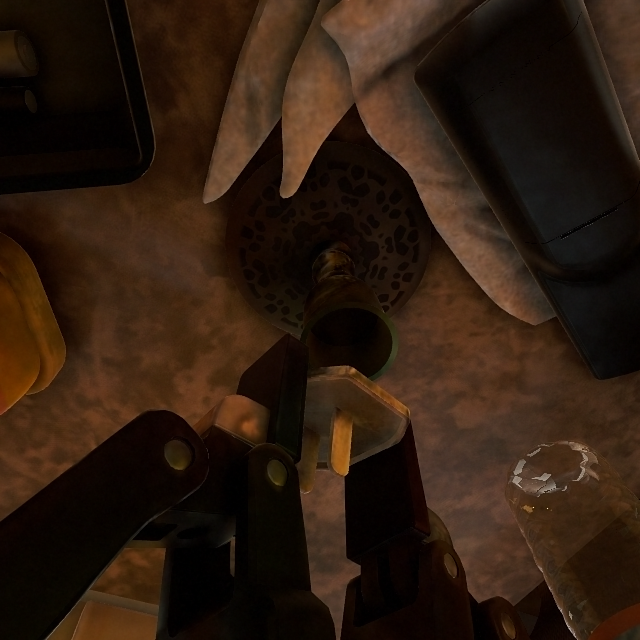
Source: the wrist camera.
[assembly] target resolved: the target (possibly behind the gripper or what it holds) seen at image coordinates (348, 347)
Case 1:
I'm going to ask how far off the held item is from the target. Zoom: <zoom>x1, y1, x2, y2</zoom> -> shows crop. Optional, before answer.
<zoom>180, 280, 460, 560</zoom>
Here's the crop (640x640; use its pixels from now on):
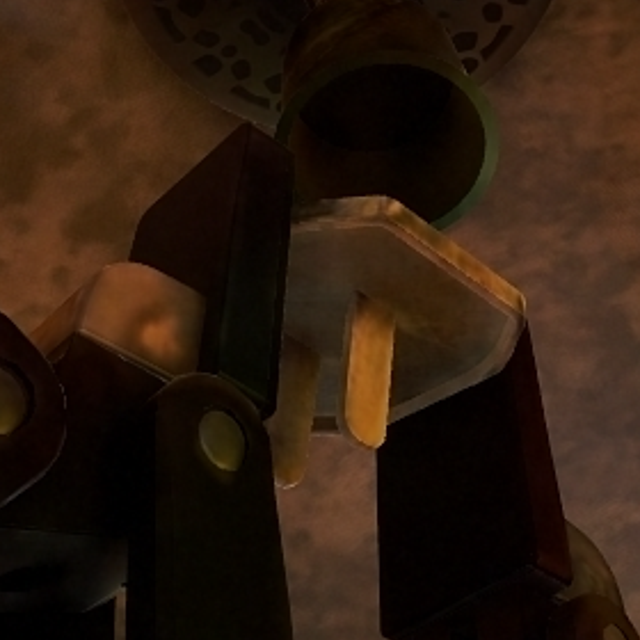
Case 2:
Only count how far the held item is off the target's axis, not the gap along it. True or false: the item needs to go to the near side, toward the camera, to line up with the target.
True
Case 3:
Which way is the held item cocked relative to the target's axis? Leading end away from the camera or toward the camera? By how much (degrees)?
Toward, 12 degrees
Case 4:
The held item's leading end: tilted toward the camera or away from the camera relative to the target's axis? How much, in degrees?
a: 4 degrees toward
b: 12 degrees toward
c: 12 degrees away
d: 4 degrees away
b
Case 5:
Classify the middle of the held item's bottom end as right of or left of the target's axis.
Left
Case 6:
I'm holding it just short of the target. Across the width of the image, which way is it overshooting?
To the left.
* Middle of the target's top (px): [386, 153]
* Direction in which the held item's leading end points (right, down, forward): [0.11, -0.66, 0.75]
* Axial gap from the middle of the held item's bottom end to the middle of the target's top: 18.8 mm
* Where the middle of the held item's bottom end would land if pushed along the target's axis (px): [326, 223]
